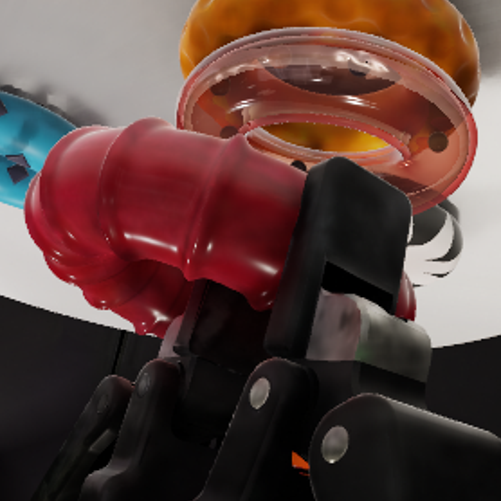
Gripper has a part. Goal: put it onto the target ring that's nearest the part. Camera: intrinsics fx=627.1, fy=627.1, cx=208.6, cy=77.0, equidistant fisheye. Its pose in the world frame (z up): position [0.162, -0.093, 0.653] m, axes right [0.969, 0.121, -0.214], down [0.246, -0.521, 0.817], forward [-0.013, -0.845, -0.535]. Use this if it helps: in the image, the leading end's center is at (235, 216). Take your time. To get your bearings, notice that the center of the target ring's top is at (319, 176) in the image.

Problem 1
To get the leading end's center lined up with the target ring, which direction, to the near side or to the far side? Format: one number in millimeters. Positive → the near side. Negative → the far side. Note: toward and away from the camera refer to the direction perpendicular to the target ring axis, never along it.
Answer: -3.3
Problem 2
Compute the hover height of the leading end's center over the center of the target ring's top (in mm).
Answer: 16.6 mm
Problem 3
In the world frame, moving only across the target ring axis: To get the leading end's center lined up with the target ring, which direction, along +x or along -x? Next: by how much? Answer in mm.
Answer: +x, 19.6 mm
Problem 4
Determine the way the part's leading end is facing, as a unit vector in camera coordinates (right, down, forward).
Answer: [0.36, -0.73, 0.58]
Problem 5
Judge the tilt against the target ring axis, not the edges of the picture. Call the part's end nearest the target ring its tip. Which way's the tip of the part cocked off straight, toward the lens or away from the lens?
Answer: Away
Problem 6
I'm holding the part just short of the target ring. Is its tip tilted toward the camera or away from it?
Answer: Away from the camera.
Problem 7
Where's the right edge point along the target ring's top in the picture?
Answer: (447, 197)
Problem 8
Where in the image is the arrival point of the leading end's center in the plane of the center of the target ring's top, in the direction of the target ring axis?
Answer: (247, 158)
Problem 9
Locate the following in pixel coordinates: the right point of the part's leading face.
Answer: (388, 265)
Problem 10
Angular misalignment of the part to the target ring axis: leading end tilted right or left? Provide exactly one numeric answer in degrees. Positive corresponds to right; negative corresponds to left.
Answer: 9
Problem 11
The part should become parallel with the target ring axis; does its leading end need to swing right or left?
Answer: left
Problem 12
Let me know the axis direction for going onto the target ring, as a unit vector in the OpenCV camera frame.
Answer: [0.21, -0.82, 0.53]
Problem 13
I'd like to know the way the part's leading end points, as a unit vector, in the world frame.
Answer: [0.16, -0.07, -0.98]
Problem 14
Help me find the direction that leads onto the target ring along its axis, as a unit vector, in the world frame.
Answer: [0.00, 0.00, -1.00]
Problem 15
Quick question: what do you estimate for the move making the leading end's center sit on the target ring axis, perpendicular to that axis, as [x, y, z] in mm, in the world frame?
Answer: [19.6, -0.3, 0.0]
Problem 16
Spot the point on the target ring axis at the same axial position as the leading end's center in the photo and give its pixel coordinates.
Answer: (309, 234)
